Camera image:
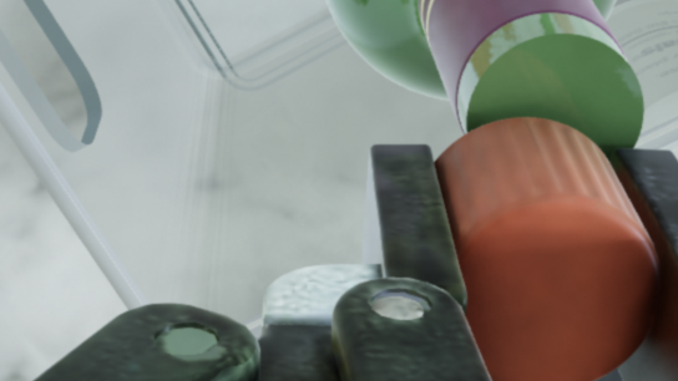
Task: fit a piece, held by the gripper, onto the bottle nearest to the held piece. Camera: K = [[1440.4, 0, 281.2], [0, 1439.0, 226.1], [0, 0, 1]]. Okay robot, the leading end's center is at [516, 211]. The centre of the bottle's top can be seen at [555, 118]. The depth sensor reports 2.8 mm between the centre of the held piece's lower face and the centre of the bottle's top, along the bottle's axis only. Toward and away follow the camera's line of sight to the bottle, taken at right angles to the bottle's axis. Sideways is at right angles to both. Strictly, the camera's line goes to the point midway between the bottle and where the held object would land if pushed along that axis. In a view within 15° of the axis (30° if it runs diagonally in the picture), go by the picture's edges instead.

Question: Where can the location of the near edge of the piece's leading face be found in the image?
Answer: [479, 125]

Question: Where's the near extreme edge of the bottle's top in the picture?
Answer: [523, 40]

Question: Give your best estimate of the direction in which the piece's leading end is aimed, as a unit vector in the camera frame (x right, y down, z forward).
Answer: [-0.01, -0.44, 0.90]

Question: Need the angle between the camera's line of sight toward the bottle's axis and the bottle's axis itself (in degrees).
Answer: 24°

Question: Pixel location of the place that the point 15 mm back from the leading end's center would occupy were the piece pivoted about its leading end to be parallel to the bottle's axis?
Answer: [538, 270]

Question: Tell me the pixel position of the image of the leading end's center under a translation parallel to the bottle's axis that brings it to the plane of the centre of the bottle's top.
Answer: [513, 201]

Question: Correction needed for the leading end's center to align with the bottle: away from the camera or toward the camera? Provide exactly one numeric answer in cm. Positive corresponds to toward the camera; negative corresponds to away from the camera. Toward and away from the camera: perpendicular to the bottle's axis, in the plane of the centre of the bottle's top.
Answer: +0.78

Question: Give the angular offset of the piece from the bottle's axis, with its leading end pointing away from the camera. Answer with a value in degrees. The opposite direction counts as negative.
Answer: 0
